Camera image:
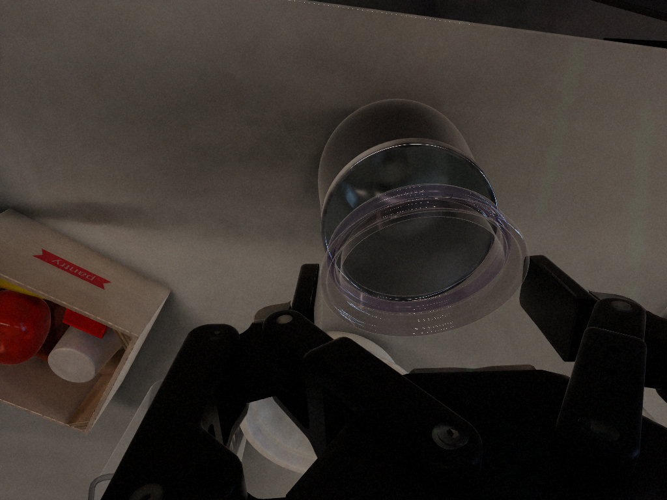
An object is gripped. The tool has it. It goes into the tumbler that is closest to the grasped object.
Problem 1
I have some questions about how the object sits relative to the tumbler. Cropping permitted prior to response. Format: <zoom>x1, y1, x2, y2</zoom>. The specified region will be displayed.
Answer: <zoom>320, 100, 610, 390</zoom>
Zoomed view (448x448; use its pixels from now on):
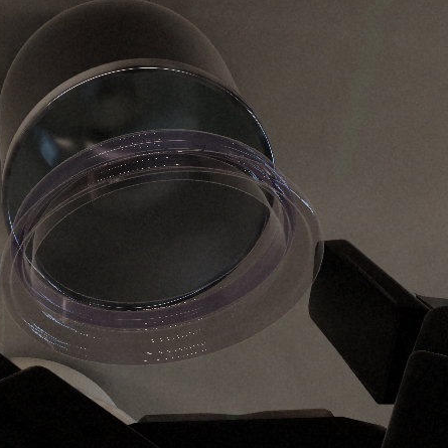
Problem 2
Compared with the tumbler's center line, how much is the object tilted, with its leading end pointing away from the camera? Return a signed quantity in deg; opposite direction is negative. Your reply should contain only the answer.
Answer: -18
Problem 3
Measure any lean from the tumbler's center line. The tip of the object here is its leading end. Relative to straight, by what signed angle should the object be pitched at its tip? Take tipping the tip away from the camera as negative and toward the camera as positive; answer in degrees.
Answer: -18°
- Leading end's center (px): [147, 232]
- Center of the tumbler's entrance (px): [136, 201]
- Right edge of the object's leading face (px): [283, 199]
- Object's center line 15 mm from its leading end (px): [156, 276]
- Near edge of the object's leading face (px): [115, 135]
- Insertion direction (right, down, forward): [0.03, -0.48, 0.88]
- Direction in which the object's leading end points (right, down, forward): [-0.02, -0.73, 0.68]
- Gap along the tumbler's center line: 18.2 mm
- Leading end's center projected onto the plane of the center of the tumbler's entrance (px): [138, 201]
